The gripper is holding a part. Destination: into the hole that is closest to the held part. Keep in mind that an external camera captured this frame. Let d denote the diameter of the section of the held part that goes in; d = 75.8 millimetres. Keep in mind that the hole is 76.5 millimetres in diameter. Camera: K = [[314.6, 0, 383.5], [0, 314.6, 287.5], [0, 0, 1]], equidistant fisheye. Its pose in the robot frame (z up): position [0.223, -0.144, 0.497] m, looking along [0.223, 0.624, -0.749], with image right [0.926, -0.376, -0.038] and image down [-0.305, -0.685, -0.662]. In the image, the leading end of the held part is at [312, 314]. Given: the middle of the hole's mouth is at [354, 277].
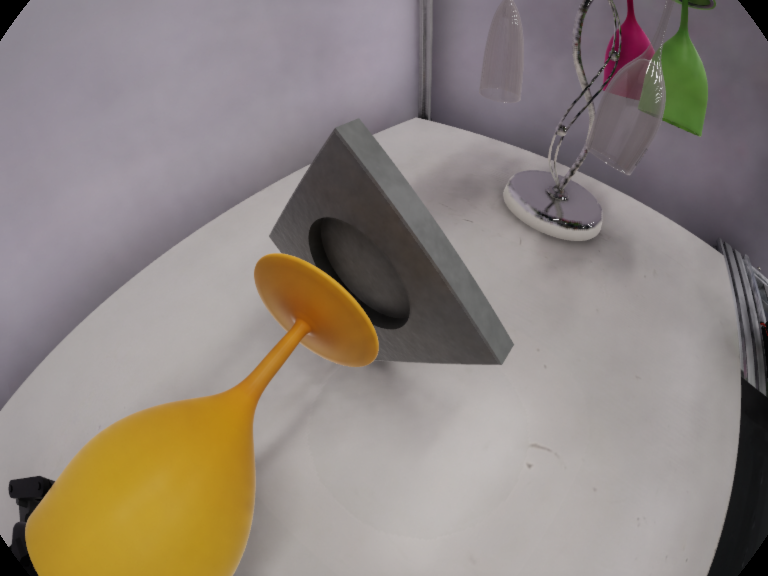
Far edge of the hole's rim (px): [334, 294]
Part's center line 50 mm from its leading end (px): [248, 391]
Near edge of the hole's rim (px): [383, 252]
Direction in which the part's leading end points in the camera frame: [0.46, -0.64, 0.61]
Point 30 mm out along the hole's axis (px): [315, 311]
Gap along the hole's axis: 34.0 mm
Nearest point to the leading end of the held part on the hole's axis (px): [310, 316]
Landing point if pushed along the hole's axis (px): [358, 274]

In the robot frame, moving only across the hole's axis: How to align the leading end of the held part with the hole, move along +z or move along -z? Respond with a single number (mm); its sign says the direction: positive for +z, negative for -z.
-4.4

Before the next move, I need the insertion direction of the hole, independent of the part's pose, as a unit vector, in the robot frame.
[0.88, 0.48, 0.00]

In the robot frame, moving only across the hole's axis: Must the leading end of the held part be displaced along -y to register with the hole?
No

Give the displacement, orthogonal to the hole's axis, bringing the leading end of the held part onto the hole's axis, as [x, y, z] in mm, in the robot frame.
[-1.7, 3.2, -4.4]

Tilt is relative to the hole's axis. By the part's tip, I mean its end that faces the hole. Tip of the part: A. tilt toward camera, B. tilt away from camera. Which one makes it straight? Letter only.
A

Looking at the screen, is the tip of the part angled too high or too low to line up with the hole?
Too high

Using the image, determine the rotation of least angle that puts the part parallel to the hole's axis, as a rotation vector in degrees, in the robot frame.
[2, -3, -12]

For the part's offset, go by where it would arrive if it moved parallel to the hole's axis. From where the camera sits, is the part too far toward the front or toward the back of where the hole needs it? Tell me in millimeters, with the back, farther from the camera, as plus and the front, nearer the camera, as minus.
-5.7 mm

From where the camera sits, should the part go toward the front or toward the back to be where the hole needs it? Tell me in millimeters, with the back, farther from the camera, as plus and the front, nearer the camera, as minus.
+5.7 mm
